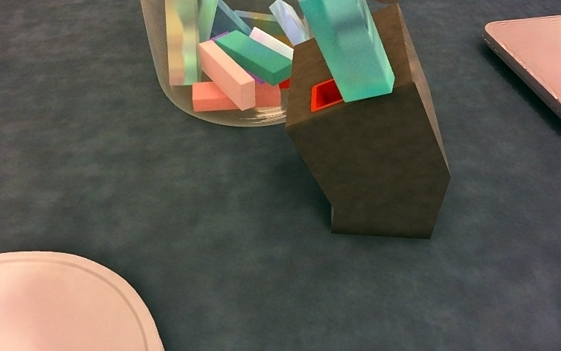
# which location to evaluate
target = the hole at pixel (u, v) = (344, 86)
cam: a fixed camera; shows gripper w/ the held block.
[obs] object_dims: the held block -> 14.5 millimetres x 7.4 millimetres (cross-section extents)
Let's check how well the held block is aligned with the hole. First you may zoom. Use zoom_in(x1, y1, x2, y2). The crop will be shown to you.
zoom_in(300, 0, 510, 210)
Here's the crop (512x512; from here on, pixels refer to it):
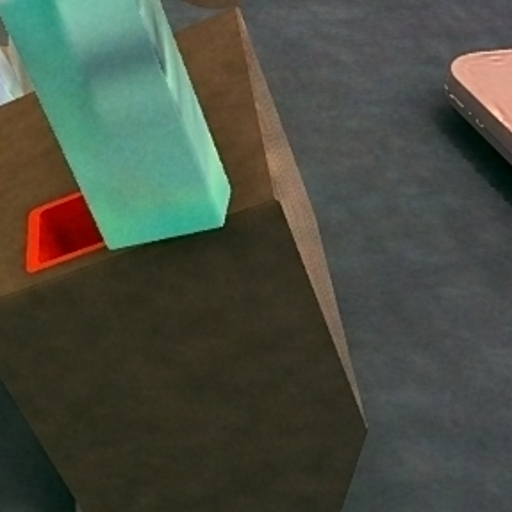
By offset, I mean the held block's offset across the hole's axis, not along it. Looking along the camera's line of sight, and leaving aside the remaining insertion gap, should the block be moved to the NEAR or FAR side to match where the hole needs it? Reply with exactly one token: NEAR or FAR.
FAR
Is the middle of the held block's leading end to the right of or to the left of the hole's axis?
Right
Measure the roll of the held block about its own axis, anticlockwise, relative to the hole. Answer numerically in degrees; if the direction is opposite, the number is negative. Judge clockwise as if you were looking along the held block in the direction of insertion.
-12
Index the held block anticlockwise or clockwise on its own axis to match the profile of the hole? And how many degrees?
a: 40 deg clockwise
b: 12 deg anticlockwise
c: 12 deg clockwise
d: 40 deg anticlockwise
b
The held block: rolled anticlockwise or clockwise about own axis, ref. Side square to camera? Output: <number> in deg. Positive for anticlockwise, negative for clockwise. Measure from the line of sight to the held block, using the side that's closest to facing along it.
-22
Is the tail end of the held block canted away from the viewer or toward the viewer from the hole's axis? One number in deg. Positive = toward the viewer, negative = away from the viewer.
-1
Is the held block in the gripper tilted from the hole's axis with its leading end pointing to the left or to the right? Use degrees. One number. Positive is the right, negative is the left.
-1
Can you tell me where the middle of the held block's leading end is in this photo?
(169,221)
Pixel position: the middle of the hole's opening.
(107,211)
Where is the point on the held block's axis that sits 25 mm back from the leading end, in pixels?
(93,39)
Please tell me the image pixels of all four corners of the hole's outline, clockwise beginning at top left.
(40,211), (176,159), (182,212), (37,265)
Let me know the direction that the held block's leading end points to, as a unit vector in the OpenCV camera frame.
[0.43, 0.69, 0.58]
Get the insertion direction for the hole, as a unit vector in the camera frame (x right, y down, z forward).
[0.45, 0.67, 0.58]
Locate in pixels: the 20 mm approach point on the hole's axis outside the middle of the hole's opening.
(45,84)
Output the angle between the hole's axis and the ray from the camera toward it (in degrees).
59 deg
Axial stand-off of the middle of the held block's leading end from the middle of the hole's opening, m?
0.0029 m
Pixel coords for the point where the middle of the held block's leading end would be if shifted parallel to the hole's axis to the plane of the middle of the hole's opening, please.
(178,240)
